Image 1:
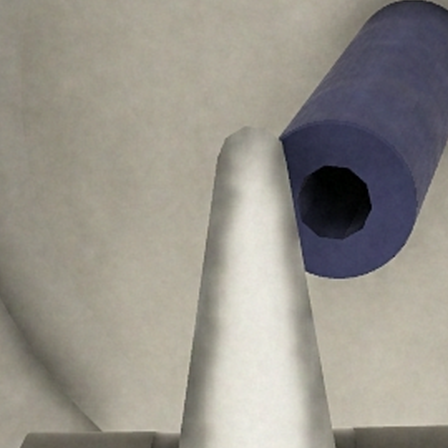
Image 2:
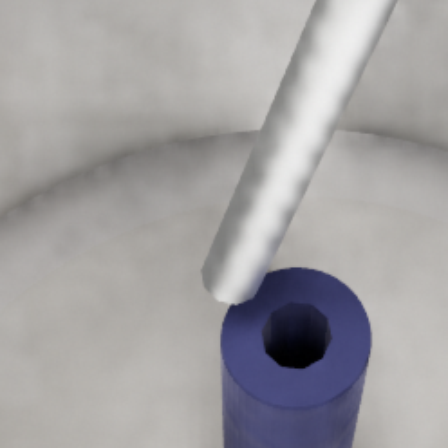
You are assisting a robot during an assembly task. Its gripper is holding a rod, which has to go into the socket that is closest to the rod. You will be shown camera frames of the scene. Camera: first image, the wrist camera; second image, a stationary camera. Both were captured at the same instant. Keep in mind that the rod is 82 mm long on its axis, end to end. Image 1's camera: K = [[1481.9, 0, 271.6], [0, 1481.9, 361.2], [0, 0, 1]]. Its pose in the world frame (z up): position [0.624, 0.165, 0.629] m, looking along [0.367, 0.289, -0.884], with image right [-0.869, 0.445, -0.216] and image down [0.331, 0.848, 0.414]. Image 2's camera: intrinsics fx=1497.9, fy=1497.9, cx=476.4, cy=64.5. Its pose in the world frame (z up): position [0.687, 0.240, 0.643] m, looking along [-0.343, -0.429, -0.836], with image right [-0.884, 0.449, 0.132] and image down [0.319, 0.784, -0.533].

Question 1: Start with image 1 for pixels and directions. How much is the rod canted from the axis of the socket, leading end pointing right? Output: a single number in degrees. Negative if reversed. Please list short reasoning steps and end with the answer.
Leading end at [251, 161]
50 mm back along its center line: [255, 305]
If it were straight, that would be at [38, 437]
The difference has a component of 212.3 px right
At about 18.49 px/mm, that's 212.3 / 18.49 = 11.5 mm
Its tail end leans asin(11.5 / 50) = 13° that way, so its leading end points left
=> -13
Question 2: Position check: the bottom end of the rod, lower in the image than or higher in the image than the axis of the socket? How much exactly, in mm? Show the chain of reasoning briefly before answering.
Leading end at [251, 161], socket at [333, 202]
Gap along the axis ≈ 3.0 mm
Pushed straight in, it lands at [259, 150]
Its miss has a component of 46.9 px toward the top of the picture
Scale that way ≈ 11.24 px/mm
Offset = 46.9 / 11.24 = 4.2 mm
=> Higher, 4.2 mm
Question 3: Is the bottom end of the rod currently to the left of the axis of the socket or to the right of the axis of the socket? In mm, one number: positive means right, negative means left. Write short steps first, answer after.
Leading end at [251, 161], socket at [333, 202]
Gap along the axis ≈ 3.0 mm
Pushed straight in, it lands at [259, 150]
Its miss has a component of 74.4 px left
Scale that way ≈ 11.52 px/mm
Offset = 74.4 / 11.52 = 6.5 mm
=> -6.5
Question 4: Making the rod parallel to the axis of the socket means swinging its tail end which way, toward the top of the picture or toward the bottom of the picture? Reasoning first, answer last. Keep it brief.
Leading end at [251, 161]
50 mm back along its center line: [255, 305]
If it were straight, that would be at [38, 437]
The difference has a component of 136.5 px toward the top of the picture
At about 17.32 px/mm, that's 136.5 / 17.32 = 7.9 mm
Its tail end leans asin(7.9 / 50) = 9° that way, so its leading end points toward the bottom of the picture
=> Down
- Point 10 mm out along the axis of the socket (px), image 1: [311, 243]
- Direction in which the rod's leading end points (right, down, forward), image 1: [-0.02, -0.28, 0.96]
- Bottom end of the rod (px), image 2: [231, 277]
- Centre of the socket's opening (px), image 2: [296, 335]
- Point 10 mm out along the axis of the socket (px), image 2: [300, 292]
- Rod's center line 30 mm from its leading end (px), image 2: [322, 76]
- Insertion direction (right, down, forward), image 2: [-0.13, 0.53, 0.84]
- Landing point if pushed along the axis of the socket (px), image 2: [231, 290]
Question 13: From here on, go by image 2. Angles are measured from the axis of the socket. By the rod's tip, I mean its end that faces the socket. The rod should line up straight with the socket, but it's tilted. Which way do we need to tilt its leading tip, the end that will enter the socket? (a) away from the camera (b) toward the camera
a
